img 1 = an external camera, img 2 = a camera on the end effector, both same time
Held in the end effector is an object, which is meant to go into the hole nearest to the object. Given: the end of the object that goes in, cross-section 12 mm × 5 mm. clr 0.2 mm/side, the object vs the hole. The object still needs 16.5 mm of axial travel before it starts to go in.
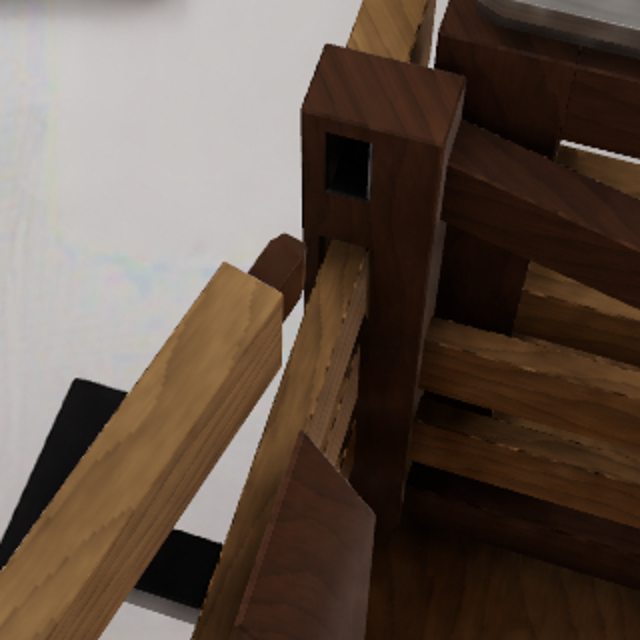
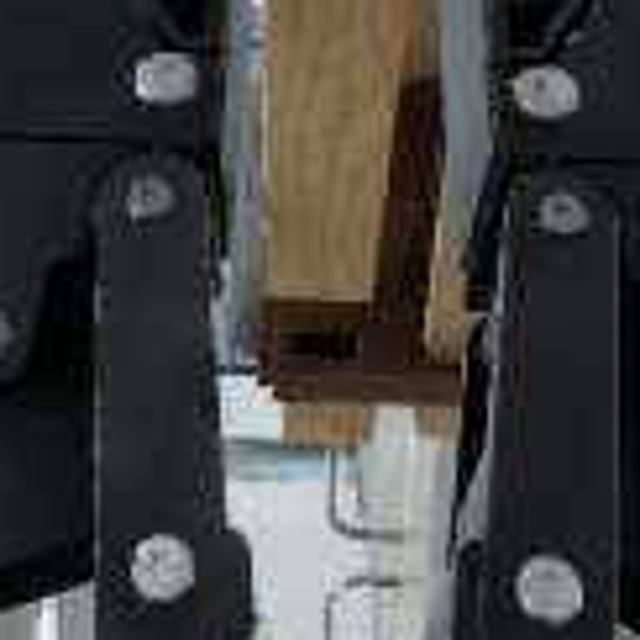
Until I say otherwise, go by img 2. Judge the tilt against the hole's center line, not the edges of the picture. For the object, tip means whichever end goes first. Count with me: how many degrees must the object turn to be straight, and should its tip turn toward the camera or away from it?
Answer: 14 degrees, toward the camera.

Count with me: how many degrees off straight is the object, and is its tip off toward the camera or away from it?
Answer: 14 degrees, away from the camera.

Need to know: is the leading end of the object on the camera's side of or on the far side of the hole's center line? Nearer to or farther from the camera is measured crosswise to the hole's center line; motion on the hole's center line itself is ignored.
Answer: Camera's side

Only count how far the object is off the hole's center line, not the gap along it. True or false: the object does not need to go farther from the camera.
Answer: False

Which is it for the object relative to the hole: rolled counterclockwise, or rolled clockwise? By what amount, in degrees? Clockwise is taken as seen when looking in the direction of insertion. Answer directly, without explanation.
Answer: 1 degree clockwise

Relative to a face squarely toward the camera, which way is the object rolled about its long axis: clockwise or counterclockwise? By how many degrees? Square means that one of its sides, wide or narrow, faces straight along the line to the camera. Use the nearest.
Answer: Hard to tell from this view: somewhere between 16 degrees clockwise and 13 degrees counterclockwise. A closer look or another angle would help.

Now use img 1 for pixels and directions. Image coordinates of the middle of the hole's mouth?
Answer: x=348, y=168

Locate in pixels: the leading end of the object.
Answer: x=295, y=255

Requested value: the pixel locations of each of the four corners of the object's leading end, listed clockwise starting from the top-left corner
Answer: x=281, y=227, x=310, y=243, x=308, y=282, x=281, y=267

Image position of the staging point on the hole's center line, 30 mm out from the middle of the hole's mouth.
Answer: x=282, y=355

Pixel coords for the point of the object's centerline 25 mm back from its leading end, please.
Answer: x=192, y=403

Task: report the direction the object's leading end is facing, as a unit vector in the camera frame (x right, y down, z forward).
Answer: [0.55, -0.73, 0.42]

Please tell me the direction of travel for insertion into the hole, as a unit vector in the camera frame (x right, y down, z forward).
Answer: [0.33, -0.81, 0.49]

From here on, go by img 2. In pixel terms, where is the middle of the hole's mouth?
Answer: x=325, y=344

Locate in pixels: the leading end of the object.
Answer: x=318, y=303

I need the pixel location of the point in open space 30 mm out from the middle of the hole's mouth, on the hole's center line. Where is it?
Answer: x=330, y=251

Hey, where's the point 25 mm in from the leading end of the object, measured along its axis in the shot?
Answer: x=321, y=244

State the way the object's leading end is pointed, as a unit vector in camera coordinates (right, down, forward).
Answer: [0.00, 0.66, 0.76]

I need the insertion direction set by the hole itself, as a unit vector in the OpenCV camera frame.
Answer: [-0.01, 0.82, 0.58]

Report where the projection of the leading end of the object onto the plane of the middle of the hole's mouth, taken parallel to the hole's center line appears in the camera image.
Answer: x=316, y=353

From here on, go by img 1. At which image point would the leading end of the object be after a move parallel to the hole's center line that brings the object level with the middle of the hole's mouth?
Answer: x=331, y=156

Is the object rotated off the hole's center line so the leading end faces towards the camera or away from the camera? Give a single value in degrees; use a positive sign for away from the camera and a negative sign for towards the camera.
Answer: -2

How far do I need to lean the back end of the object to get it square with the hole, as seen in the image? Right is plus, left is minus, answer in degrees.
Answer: 14°

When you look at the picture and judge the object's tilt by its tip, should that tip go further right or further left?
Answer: The tip should go further left.
